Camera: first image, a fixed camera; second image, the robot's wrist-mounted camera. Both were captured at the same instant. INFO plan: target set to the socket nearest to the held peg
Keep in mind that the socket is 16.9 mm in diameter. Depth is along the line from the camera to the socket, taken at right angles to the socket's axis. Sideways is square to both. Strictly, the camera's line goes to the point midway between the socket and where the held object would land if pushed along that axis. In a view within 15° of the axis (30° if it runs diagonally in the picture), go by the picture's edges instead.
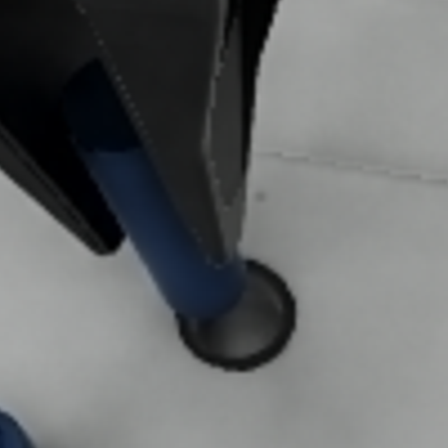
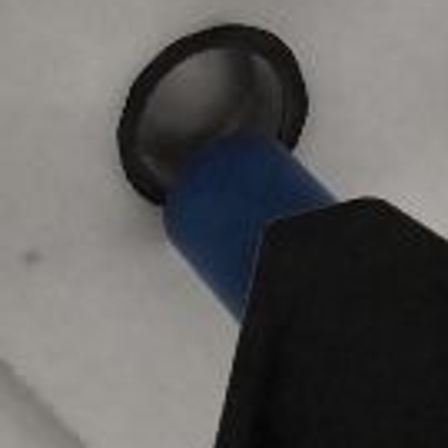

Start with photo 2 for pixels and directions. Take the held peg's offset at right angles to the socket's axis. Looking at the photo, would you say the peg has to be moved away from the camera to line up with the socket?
No
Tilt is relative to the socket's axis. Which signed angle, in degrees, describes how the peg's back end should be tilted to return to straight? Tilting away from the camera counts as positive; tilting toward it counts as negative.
-4°
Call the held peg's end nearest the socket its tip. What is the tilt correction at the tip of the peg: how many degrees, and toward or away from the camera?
4° away from the camera
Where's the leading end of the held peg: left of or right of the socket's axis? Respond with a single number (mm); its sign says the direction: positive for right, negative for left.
-4.2
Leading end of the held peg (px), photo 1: [203, 279]
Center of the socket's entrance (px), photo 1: [235, 313]
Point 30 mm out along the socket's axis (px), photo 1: [212, 226]
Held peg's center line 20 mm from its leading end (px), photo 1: [175, 220]
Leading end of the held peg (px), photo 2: [229, 196]
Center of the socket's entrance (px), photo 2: [214, 122]
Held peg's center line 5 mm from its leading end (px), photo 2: [251, 220]
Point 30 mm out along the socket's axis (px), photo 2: [344, 258]
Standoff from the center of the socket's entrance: 4.1 mm
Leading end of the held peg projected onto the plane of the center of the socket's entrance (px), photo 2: [214, 180]
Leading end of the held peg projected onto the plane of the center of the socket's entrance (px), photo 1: [206, 290]
